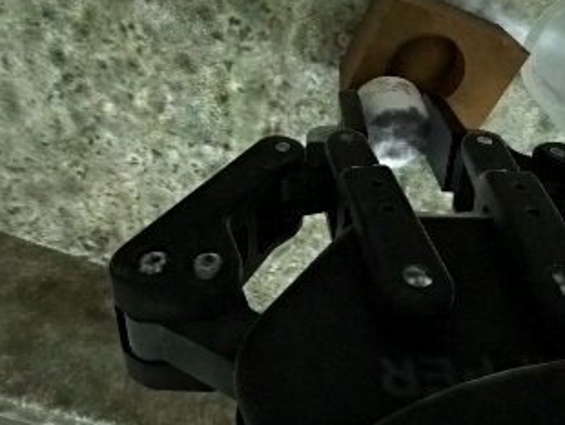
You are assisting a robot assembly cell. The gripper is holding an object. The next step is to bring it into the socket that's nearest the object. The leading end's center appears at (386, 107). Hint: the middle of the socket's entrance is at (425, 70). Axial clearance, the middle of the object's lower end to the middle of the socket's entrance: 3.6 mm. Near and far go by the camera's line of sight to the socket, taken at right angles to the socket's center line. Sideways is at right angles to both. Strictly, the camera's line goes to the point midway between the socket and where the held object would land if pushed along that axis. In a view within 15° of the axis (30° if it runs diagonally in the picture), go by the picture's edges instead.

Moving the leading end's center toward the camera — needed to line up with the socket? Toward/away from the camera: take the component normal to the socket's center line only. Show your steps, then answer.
Leading end at (386, 107), socket at (425, 70)
Gap along the axis ≈ 3.6 mm
Pushed straight in, it lands at (385, 102)
Its miss has a component of 18.3 px away from the camera
Scale that way ≈ 2.2 px/mm
Offset = 18.3 / 2.2 = 8.3 mm
=> yes
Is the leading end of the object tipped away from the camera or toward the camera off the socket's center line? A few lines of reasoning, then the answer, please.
Leading end at (386, 107)
20 mm back along its center line: (394, 137)
If it were straight, that would be at (392, 134)
The difference has a component of 3.9 px away from the camera
At about 2.34 px/mm, that's 3.9 / 2.34 = 1.7 mm
Its tail end leans asin(1.7 / 20) = 5° that way, so its leading end points toward the camera
=> toward
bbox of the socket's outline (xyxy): [385, 33, 465, 105]
